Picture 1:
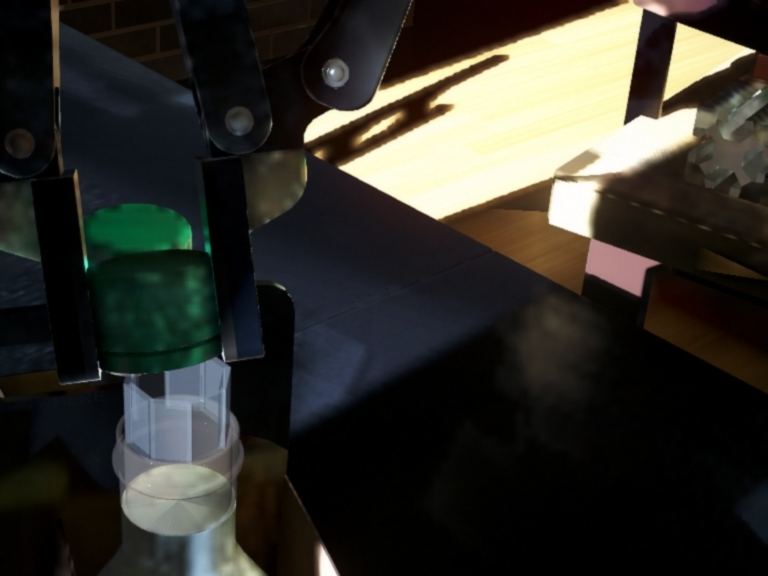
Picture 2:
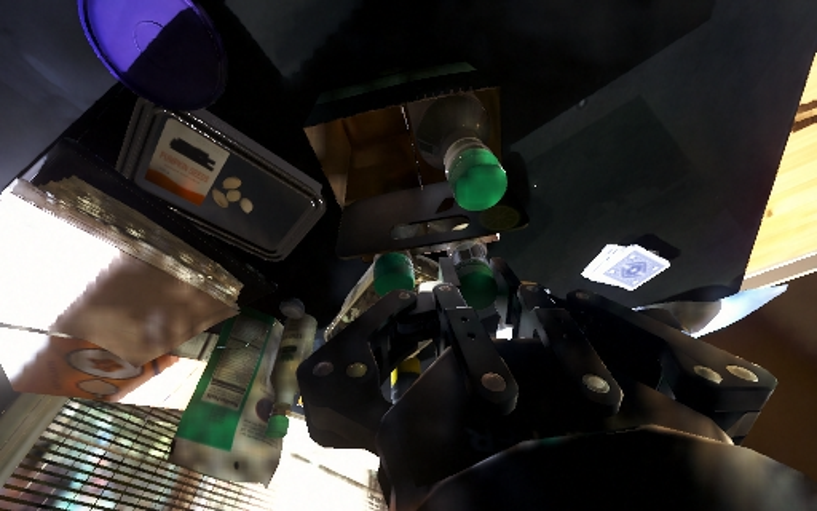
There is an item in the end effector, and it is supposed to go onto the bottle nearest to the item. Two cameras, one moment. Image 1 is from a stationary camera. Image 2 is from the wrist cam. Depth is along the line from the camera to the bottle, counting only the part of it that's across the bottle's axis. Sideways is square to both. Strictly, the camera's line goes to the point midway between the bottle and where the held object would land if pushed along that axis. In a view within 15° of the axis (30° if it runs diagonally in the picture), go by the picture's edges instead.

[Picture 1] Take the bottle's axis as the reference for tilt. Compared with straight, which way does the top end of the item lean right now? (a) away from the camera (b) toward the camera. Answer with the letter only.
a
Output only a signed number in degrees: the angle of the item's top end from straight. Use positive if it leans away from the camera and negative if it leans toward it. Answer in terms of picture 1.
17
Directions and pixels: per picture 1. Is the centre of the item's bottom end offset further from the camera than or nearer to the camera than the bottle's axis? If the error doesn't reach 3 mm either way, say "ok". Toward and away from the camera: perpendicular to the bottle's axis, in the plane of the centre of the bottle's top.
ok
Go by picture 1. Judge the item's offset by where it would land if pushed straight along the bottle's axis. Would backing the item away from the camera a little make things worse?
No
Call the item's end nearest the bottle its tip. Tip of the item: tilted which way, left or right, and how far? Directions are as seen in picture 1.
6° to the right
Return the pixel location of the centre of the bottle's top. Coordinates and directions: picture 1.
(176, 375)
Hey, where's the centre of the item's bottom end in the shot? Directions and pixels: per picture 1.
(160, 353)
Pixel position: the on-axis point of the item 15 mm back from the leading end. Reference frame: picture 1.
(150, 276)
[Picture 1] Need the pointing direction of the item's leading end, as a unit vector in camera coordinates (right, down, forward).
[0.08, 0.97, 0.24]
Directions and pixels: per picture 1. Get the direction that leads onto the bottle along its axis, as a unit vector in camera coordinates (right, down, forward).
[-0.07, 0.87, 0.50]
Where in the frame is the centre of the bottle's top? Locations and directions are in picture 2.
(473, 269)
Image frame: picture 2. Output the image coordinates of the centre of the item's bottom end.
(470, 277)
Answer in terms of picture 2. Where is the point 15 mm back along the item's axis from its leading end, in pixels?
(474, 291)
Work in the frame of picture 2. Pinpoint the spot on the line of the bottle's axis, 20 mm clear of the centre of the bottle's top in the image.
(481, 295)
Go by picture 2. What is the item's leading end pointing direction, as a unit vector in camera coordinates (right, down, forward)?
[0.02, -0.43, 0.90]
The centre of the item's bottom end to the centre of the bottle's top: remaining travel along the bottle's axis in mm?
5.6 mm
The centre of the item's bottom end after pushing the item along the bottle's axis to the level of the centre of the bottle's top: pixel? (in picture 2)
(468, 270)
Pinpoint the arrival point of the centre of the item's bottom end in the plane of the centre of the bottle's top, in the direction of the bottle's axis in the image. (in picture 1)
(161, 378)
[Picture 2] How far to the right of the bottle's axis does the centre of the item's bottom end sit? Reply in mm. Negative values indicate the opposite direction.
-3.1
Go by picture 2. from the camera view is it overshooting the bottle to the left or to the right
to the left
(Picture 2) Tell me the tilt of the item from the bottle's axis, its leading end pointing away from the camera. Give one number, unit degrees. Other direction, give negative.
+18
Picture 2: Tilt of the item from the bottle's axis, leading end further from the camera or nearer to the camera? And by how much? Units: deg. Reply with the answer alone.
further, 18°
